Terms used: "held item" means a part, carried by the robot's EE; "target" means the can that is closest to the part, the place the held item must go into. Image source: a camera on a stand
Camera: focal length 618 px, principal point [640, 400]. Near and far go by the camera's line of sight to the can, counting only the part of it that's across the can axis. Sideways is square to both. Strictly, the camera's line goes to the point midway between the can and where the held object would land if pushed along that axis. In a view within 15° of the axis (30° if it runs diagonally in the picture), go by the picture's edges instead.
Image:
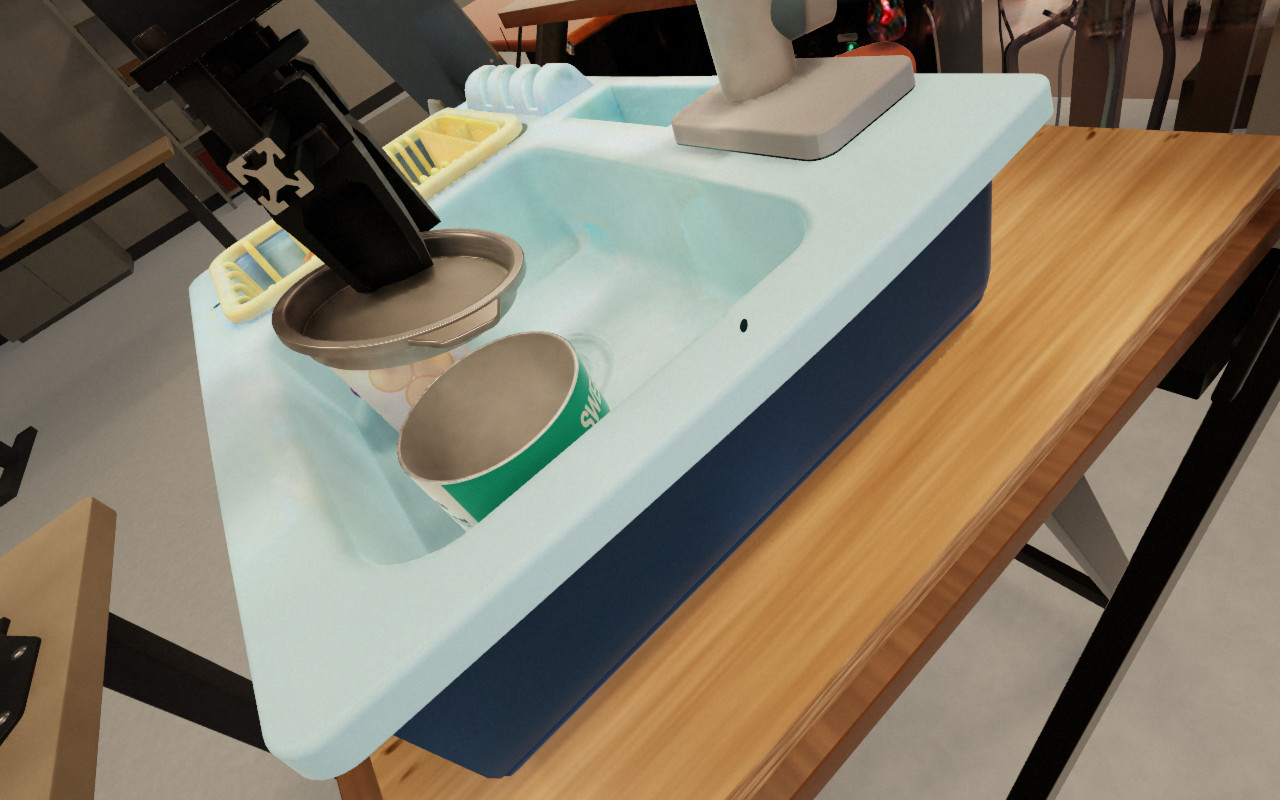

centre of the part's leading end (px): [413, 309]
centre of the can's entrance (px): [485, 399]
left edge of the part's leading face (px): [304, 350]
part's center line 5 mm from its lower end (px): [406, 292]
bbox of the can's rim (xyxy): [400, 333, 573, 480]
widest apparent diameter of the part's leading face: 221 px
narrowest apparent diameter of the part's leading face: 92 px
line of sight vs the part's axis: 65 deg
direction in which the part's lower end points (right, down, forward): [0.12, 0.78, 0.61]
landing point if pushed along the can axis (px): [485, 399]
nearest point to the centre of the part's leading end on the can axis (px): [414, 310]
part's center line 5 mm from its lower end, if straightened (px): [401, 294]
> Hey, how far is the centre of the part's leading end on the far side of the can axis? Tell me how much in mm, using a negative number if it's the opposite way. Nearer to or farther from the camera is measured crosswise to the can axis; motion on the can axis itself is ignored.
0
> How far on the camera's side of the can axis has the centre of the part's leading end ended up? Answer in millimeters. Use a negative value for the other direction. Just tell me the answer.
0
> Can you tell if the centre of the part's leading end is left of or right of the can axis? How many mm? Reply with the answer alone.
0 mm
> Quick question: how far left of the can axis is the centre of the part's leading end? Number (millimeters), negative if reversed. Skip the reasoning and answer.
0
